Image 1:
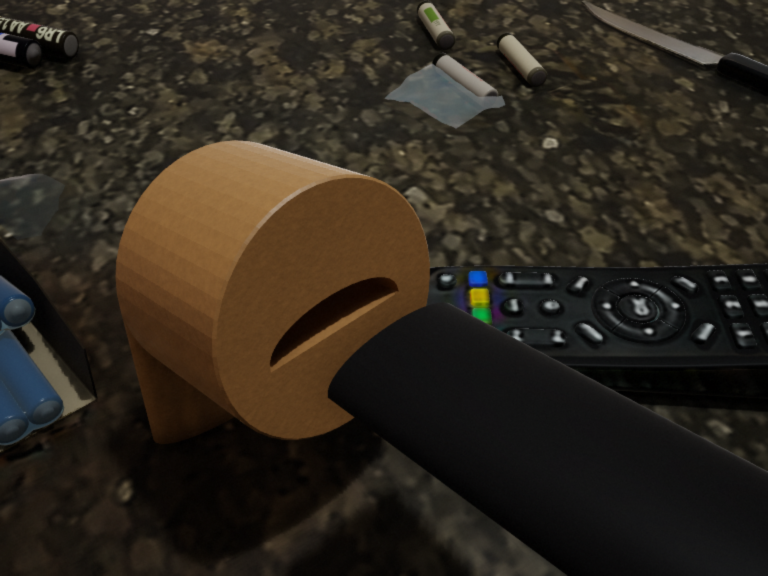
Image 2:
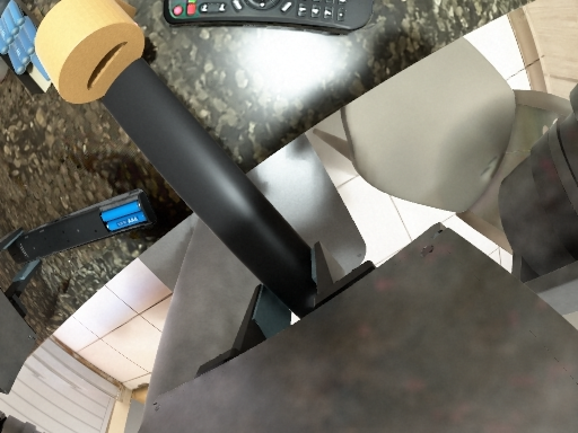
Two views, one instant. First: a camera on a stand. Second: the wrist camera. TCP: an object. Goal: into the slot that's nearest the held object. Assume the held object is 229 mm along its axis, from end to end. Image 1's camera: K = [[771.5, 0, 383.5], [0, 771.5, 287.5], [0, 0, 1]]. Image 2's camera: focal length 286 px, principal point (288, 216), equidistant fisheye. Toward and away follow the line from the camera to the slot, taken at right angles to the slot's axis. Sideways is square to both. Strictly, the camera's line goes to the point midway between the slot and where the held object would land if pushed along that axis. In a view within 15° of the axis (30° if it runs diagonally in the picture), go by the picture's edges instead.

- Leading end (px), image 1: (393, 338)
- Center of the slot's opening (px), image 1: (335, 312)
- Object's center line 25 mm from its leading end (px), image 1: (480, 389)
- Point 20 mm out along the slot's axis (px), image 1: (394, 342)
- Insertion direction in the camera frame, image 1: [-0.68, -0.30, 0.67]
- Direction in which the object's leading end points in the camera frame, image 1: [-0.68, -0.37, 0.64]
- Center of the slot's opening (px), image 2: (103, 65)
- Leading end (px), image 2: (118, 80)
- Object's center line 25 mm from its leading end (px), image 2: (140, 108)
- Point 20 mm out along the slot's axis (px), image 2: (117, 84)
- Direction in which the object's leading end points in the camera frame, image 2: [-0.64, -0.73, -0.23]
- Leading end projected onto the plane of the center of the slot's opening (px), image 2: (105, 63)
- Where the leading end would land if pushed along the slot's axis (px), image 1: (340, 311)
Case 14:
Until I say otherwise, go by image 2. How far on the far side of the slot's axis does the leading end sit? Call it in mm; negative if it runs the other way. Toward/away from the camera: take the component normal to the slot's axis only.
0
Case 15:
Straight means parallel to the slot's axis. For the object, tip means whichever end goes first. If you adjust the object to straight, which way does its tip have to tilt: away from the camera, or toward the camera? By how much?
Away from the camera, 4 degrees
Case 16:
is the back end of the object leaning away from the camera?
yes
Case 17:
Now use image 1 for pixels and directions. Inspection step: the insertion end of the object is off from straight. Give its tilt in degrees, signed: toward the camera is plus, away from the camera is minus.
2°
